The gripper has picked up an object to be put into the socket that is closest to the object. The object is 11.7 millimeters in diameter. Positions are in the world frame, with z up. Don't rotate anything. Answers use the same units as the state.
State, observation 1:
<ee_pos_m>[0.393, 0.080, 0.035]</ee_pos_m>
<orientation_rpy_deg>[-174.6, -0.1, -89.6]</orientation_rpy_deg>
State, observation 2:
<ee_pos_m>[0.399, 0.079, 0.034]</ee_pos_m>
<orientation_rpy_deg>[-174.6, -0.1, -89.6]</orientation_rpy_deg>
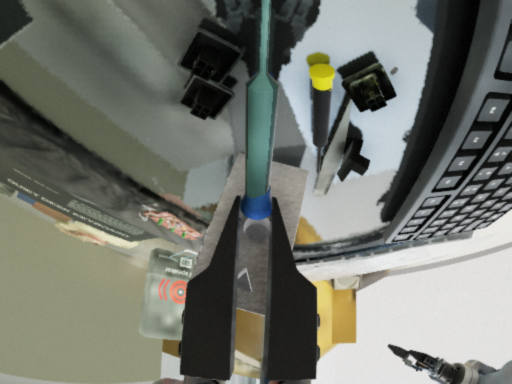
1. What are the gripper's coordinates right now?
[0.399, 0.079, 0.034]
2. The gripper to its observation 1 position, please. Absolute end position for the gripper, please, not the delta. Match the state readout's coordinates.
[0.393, 0.080, 0.035]
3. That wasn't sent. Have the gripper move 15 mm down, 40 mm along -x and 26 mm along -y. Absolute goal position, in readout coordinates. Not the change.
[0.359, 0.053, 0.019]
